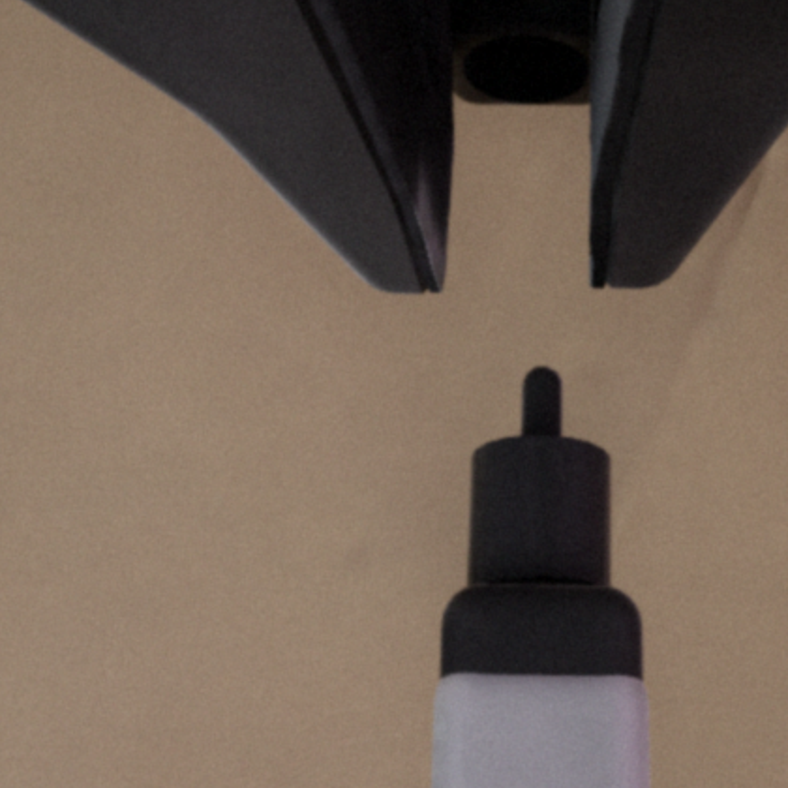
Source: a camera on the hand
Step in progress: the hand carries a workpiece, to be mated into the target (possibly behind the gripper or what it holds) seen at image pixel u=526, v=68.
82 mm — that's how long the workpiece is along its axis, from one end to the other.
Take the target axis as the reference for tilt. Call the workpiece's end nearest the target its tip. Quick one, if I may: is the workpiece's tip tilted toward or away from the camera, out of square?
Away
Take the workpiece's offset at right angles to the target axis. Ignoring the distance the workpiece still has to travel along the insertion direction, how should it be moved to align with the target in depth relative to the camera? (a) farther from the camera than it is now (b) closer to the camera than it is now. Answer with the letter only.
b
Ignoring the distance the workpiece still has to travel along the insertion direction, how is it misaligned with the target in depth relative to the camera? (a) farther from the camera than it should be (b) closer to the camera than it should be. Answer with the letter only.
a
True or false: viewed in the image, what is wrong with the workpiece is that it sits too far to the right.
True
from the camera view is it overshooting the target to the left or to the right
to the right
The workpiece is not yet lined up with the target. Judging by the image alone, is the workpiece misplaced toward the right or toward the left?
Toward the right
